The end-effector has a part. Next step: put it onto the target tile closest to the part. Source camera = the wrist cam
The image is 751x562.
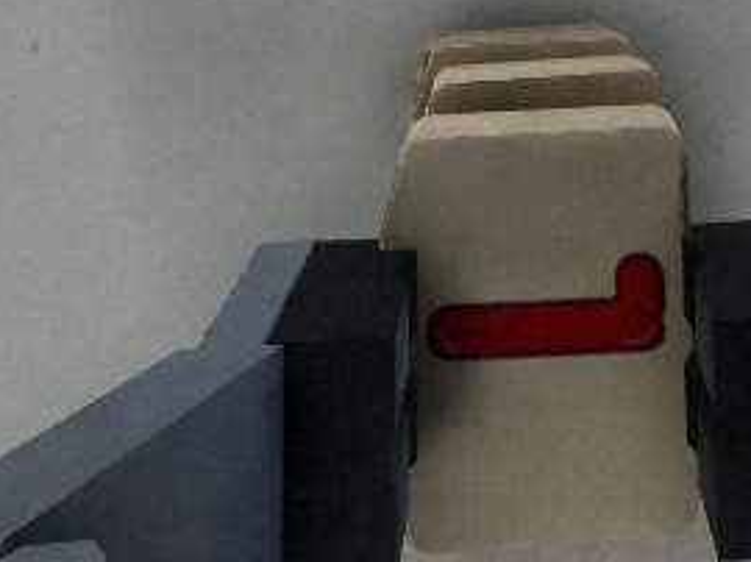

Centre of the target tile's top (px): (547, 248)
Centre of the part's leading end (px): (537, 297)
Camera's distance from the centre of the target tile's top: 10.1 cm
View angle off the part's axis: 30.0°
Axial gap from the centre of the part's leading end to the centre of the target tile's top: 9 mm
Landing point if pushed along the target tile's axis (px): (530, 254)

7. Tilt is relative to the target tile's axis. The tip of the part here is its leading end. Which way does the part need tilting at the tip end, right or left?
Left

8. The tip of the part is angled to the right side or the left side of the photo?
It is angled to the right side.

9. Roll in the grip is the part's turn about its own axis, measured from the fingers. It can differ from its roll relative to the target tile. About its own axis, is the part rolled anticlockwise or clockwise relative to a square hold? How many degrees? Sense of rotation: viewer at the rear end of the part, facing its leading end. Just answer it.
0.8° anticlockwise

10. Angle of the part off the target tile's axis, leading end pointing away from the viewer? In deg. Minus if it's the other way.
-2.6

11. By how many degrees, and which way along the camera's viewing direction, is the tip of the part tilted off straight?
2.6° toward the camera
